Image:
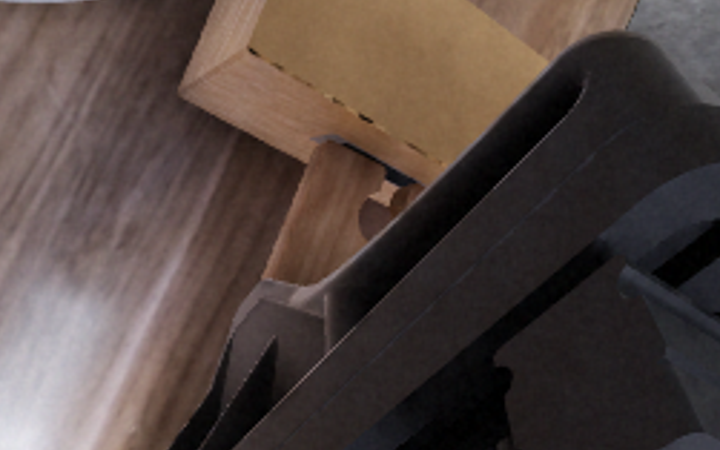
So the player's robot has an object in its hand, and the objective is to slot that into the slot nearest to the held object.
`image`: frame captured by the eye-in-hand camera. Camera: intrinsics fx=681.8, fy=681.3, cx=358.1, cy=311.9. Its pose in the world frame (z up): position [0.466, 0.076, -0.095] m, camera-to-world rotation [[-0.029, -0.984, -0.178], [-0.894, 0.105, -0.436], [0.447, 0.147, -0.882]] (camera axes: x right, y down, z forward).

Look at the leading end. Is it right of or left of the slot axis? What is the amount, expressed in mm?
left, 2.5 mm
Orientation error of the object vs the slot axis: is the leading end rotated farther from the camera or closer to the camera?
farther
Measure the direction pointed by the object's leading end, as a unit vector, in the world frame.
[0.89, -0.45, -0.03]
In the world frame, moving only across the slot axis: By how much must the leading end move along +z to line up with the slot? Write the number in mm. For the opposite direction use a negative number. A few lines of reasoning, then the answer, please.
Move right ≈ 2.5 mm, along [-0.40, -0.80, 0.45]
Move farther from the camera ≈ 8.9 mm, along [-0.20, -0.40, -0.89]
z: 2.5 × 0.45 + 8.9 × -0.89 = -6.8 mm
So: -6.8
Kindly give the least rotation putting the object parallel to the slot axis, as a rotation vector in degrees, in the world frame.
[-1, -2, 0]
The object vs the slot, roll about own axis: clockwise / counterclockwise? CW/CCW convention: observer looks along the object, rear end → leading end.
counterclockwise
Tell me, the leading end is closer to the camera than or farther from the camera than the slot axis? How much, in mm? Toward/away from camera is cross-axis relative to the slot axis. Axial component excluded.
Hard to tell from this view: somewhere between 19.0 mm closer and 6.0 mm closer. I'd look again from closer, or from another side.
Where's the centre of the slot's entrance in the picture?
(402,181)
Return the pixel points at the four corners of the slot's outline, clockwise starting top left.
(327,146), (348,143), (473,213), (447,213)
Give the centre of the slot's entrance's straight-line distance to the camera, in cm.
17.7 cm
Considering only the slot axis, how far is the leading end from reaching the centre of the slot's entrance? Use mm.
2.1 mm
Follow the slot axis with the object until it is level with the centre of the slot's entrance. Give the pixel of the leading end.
(396,169)
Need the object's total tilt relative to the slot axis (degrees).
2°
